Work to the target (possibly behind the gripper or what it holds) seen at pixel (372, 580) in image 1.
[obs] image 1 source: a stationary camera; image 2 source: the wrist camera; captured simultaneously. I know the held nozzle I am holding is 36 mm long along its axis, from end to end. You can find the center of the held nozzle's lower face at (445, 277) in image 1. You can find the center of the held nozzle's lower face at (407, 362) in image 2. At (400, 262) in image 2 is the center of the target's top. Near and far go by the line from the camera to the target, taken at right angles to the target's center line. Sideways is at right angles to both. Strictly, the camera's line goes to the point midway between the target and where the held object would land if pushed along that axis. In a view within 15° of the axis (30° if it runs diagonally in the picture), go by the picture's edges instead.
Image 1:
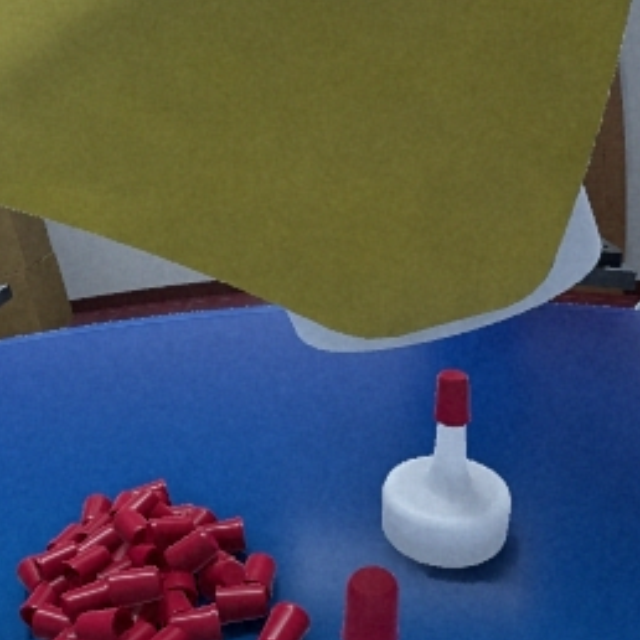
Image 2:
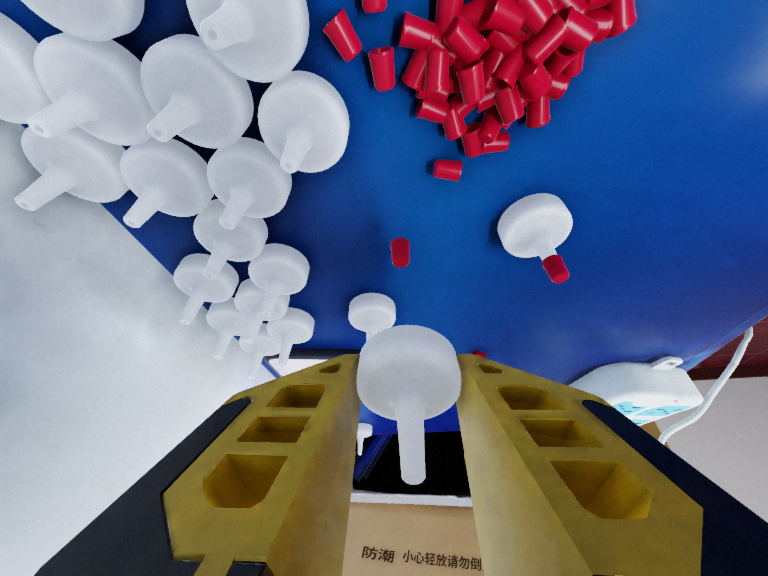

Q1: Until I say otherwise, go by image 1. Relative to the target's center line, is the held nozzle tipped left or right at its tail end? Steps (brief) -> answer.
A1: Leading end at (445, 277)
10 mm back along its center line: (405, 181)
If it were straight, that would be at (437, 175)
The difference has a component of 33.5 px left
At about 10.59 px/mm, that's 33.5 / 10.59 = 3.2 mm
Its tail end leans asin(3.2 / 10) = 19° that way, so its leading end points right
Final answer: left
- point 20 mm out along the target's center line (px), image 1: (374, 444)
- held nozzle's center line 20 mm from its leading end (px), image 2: (410, 416)
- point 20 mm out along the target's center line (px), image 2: (403, 302)
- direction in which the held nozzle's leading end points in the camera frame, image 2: [0.03, -0.51, 0.86]
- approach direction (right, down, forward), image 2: [0.00, -0.76, 0.65]
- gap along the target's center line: 39.1 mm
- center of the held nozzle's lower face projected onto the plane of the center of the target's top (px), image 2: (401, 276)
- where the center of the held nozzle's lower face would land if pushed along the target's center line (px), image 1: (432, 583)
